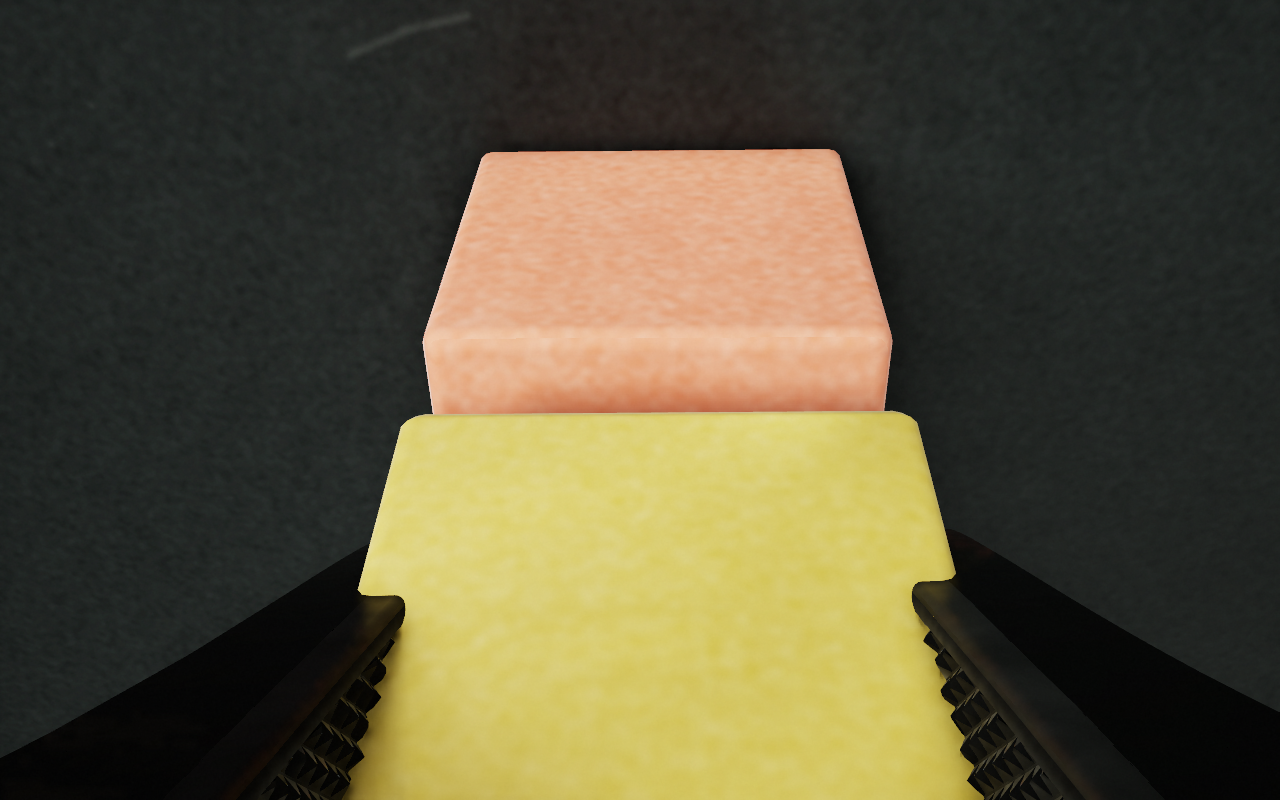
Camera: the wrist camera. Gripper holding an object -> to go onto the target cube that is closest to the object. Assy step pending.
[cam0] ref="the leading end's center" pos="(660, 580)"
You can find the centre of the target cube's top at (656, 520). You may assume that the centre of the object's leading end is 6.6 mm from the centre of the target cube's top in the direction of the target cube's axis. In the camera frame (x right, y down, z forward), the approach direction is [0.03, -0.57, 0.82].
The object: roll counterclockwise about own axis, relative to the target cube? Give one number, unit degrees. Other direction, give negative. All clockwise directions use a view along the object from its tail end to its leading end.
0

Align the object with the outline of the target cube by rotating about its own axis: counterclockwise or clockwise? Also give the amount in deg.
0 degrees

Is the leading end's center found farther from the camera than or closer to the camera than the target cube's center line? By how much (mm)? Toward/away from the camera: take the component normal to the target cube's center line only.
farther, 0.2 mm

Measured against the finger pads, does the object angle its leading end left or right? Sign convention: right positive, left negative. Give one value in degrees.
1

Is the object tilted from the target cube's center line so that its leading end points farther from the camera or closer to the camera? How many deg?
closer, 5 degrees

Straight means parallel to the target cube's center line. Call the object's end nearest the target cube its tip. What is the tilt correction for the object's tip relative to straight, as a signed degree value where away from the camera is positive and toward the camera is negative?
+5°

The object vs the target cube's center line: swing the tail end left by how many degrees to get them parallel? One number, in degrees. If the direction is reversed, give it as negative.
1

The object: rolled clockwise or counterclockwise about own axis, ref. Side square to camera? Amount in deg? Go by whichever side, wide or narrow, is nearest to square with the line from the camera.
counterclockwise, 1 degree

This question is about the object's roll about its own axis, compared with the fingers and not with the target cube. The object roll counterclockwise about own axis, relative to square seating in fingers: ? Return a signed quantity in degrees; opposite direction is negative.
-1
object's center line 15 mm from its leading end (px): (660, 750)
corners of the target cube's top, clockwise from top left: (417, 335), (896, 337), (854, 673), (464, 668)
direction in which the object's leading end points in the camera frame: [0.02, -0.63, 0.78]
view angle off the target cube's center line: 40 degrees
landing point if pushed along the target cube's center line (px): (662, 523)
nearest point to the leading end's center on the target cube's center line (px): (655, 577)
